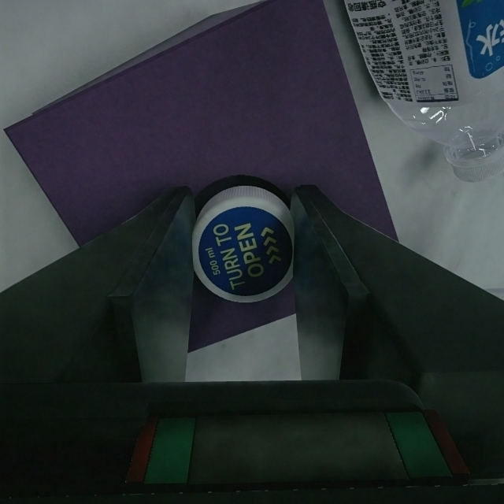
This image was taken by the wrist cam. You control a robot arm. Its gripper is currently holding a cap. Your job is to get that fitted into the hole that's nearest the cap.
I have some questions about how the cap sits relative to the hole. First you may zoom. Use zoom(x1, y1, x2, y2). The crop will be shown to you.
zoom(140, 100, 360, 320)
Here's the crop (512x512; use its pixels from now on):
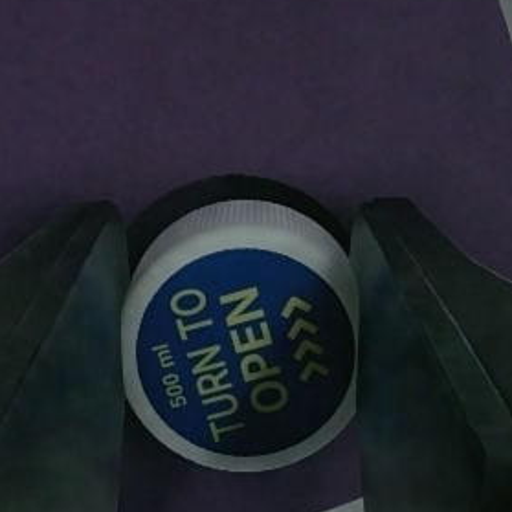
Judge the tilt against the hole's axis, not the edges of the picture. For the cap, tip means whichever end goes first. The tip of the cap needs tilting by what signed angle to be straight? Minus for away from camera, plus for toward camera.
+6°
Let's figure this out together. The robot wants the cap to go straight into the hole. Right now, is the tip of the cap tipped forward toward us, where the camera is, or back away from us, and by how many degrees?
Back away from us, 6 degrees.
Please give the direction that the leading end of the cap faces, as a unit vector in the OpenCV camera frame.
[-0.02, -0.31, 0.95]
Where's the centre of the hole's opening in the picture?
(236, 303)
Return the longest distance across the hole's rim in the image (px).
262
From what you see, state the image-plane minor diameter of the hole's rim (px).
243
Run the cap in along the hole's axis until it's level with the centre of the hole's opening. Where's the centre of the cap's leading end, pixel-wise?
(245, 305)
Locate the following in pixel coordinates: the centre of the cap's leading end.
(245, 317)
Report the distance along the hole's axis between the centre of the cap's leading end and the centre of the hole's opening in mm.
4.1 mm
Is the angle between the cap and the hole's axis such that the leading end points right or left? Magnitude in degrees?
0°
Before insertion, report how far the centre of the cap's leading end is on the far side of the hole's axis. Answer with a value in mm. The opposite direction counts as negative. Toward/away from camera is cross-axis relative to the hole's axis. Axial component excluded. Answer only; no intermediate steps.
0.2
